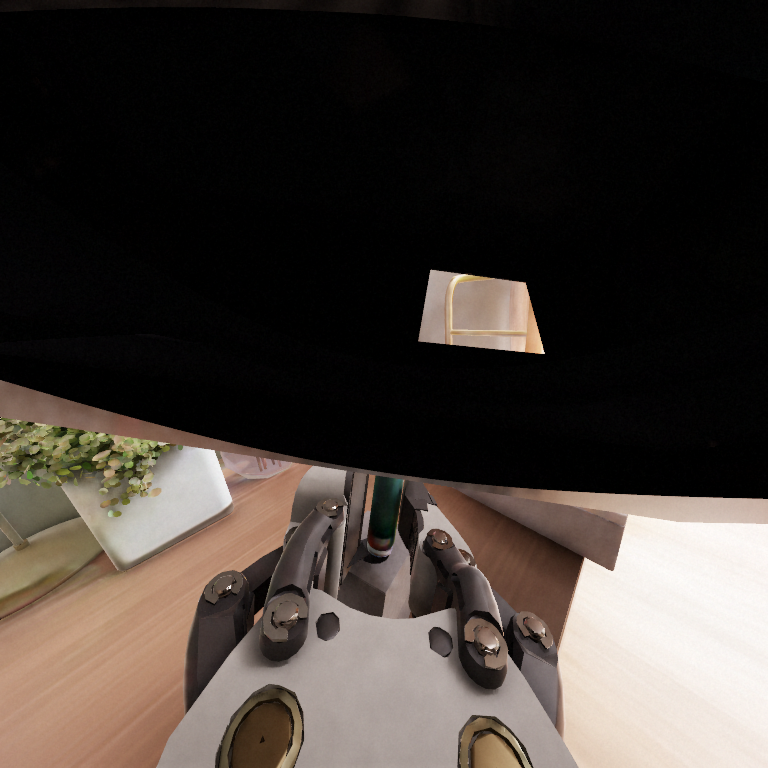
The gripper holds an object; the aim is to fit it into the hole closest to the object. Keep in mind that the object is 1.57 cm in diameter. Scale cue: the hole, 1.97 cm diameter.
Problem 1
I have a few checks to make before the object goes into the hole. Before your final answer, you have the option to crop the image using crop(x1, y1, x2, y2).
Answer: crop(300, 440, 440, 580)
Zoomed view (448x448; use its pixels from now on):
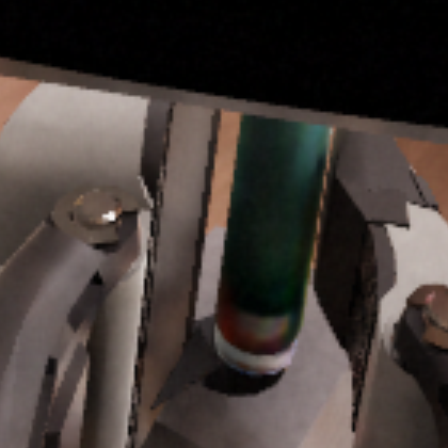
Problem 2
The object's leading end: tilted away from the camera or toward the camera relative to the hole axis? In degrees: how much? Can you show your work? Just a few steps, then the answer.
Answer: If it were straight, the object would be seen about 51° from end-on
It's seen about 51° from end-on
Its rear end leans 51 - 51 = 0°
So: 0°
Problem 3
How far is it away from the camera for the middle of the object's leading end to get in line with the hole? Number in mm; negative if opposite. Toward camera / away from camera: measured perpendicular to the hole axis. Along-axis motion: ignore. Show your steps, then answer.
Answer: Leading end at (254, 343), hole at (233, 352)
Gap along the axis ≈ 4.0 mm
Pushed straight in, it lands at (251, 364)
Its miss has a component of 8.9 px toward the camera
Scale that way ≈ 4.25 px/mm
Offset = 8.9 / 4.25 = 2.1 mm
So: 2.1
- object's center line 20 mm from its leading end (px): (269, 238)
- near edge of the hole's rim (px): (226, 395)
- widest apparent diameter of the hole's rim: 110 px
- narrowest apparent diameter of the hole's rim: 81 px
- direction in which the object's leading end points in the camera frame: [-0.13, 0.98, 0.12]
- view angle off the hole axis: 51°
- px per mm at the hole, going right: 5.6
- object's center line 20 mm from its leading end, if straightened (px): (270, 237)
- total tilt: 0°
